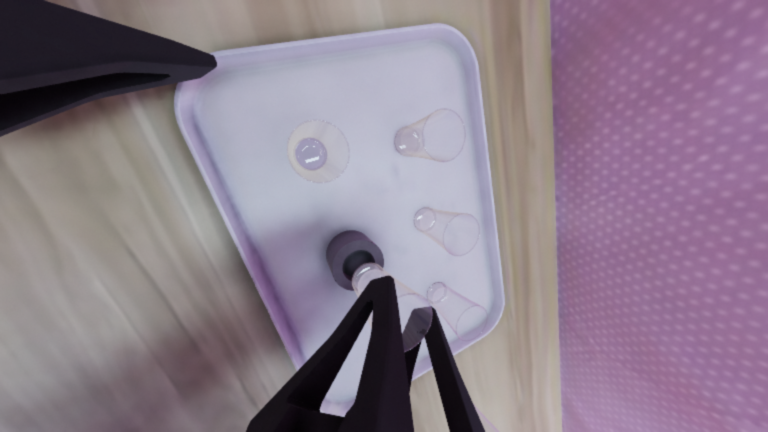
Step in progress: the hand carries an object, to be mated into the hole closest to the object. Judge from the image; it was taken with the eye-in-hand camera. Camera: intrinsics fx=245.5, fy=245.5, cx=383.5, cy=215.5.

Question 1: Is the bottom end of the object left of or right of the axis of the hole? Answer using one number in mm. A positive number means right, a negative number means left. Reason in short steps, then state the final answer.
Leading end at [367, 277], hole at [359, 266]
Gap along the axis ≈ 15.4 mm
Pushed straight in, it lands at [361, 269]
Its miss has a component of 2.1 px right
Scale that way ≈ 1.29 px/mm
Offset = 2.1 / 1.29 = 1.6 mm
Answer: 1.6
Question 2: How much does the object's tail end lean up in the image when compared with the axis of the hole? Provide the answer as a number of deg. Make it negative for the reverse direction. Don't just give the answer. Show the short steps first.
Leading end at [367, 277]
50 mm back along its center line: [400, 318]
If it were straight, that would be at [397, 319]
The difference has a component of 0.1 px up in the image
At about 1.71 px/mm, that's 0.1 / 1.71 = 0.1 mm
Its tail end leans asin(0.1 / 50) = 0° that way
Answer: 0
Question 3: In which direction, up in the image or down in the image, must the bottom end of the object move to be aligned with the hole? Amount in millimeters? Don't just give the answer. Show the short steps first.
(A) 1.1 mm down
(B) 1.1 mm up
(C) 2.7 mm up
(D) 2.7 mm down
Leading end at [367, 277], hole at [359, 266]
Gap along the axis ≈ 15.4 mm
Pushed straight in, it lands at [361, 269]
Its miss has a component of 3.3 px down in the image
Scale that way ≈ 1.23 px/mm
Offset = 3.3 / 1.23 = 2.7 mm
Answer: C
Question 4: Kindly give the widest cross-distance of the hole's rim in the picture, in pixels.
34
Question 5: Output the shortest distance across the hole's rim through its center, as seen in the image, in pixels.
30
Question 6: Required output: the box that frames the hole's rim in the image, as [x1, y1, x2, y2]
[342, 250, 375, 281]
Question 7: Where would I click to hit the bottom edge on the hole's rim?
[359, 281]
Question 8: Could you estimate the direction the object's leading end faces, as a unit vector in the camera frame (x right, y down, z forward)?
[-0.40, -0.20, 0.89]
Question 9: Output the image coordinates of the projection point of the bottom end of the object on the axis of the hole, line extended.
[365, 274]
